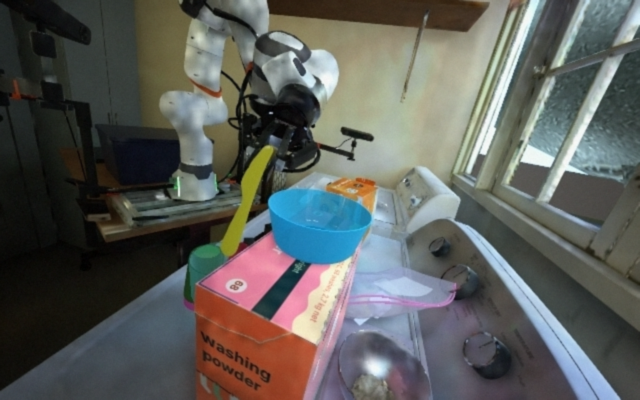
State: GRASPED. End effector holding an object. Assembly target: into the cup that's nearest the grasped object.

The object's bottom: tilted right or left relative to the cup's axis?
left
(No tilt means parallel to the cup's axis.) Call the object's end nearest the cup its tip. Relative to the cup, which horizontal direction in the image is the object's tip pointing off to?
Left
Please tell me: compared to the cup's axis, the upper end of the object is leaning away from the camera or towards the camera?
away
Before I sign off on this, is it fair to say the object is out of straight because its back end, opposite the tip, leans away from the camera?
Yes
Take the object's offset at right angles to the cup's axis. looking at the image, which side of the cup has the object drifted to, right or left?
right
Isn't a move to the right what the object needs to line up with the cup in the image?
No
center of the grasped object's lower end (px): (226, 256)
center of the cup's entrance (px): (221, 257)
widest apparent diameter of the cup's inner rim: 60 px
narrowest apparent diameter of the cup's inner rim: 32 px
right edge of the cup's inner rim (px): (250, 256)
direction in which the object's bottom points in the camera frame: [-0.37, 0.92, 0.14]
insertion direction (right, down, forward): [-0.18, 0.93, 0.32]
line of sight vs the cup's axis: 56°
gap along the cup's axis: 2 mm
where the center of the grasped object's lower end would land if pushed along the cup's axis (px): (226, 257)
